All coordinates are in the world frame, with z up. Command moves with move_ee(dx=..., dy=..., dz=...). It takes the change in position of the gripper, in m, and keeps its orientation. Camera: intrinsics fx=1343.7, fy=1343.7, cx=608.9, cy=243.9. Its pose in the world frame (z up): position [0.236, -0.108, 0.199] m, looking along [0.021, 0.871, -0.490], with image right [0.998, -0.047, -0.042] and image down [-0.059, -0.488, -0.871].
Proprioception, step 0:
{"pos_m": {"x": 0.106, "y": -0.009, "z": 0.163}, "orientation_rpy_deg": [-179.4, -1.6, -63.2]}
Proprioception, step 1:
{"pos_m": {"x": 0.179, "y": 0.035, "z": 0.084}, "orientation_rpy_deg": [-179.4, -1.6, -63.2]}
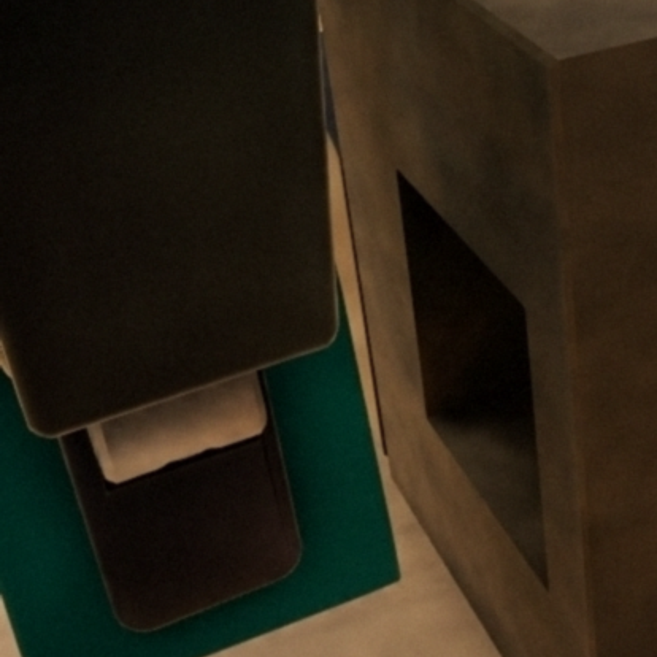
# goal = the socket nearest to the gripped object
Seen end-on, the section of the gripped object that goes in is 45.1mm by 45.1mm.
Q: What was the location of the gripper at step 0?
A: {"x": 0.106, "y": -0.009, "z": 0.163}
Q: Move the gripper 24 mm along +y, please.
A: move_ee(dx=0.000, dy=0.024, dz=0.000)
